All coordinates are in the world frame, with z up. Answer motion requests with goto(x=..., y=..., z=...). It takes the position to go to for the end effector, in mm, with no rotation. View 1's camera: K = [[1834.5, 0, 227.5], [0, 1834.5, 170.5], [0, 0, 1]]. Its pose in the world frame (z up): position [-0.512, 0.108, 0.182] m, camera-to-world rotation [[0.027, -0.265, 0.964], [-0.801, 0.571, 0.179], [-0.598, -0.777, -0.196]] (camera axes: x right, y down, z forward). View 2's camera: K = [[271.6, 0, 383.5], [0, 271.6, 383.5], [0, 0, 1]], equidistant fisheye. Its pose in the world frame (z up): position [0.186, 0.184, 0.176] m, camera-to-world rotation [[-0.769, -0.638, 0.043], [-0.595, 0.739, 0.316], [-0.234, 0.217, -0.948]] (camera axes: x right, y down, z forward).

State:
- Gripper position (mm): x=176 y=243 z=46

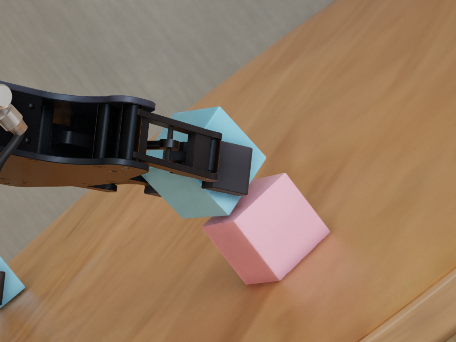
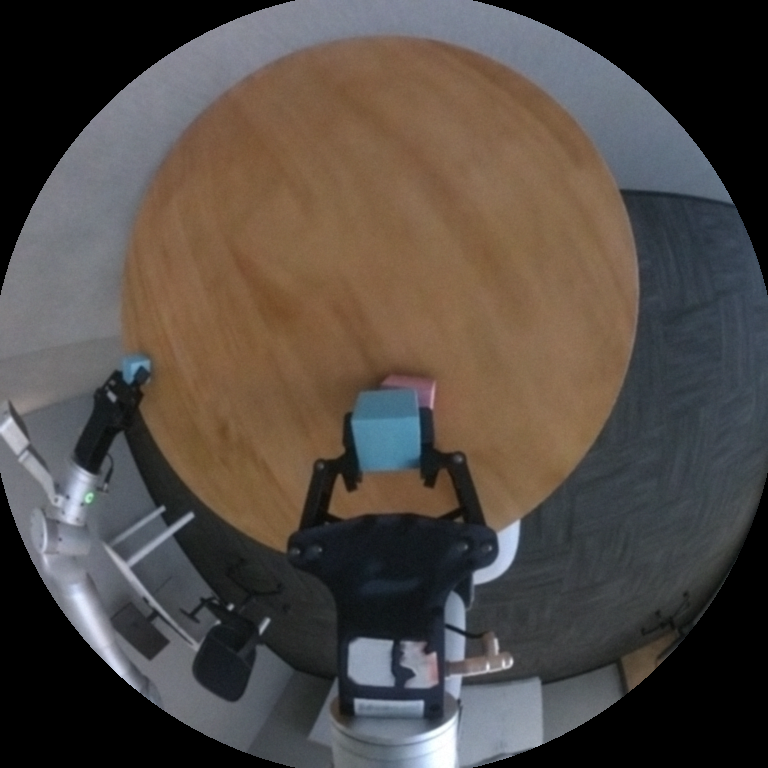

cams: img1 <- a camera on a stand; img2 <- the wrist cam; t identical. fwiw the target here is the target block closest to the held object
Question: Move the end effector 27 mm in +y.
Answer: goto(x=176, y=270, z=46)
